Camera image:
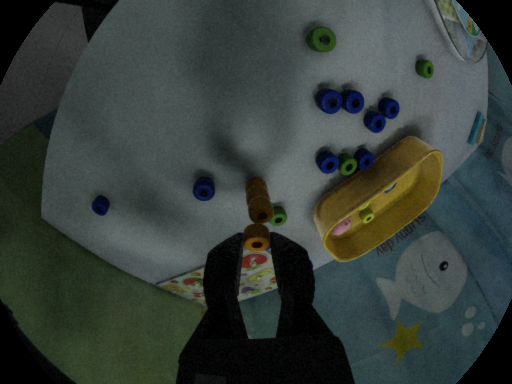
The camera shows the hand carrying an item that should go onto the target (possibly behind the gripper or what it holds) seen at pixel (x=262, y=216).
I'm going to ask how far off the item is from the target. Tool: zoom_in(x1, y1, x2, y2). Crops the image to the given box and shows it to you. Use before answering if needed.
zoom_in(200, 190, 300, 290)
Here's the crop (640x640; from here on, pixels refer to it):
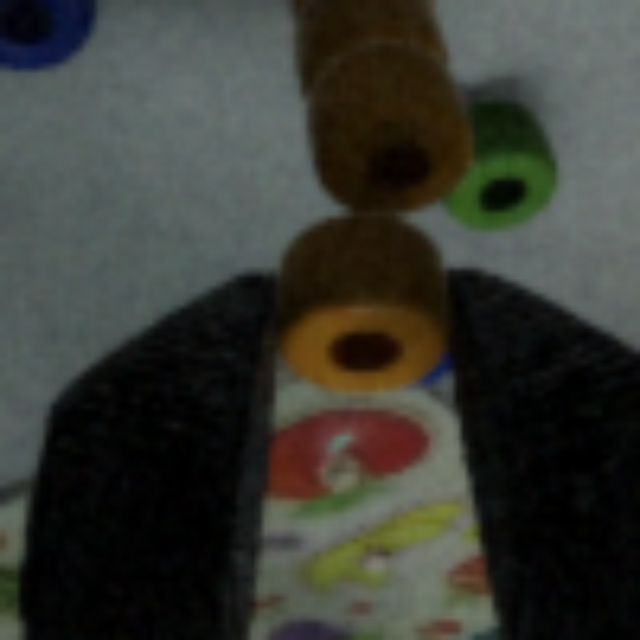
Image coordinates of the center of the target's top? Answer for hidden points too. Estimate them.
(397, 169)
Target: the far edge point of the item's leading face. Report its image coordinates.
(372, 306)
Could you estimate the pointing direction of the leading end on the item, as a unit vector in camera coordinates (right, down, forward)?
[-0.03, -0.63, 0.77]
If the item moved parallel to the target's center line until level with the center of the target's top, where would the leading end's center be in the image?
(351, 209)
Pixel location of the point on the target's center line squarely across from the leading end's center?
(409, 219)
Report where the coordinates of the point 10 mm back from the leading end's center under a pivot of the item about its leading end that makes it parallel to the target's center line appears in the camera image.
(370, 306)
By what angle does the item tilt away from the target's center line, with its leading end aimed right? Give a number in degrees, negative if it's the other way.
7
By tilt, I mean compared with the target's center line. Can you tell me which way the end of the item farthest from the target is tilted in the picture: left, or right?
Left
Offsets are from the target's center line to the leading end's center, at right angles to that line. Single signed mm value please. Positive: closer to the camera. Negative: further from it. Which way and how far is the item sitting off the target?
-8
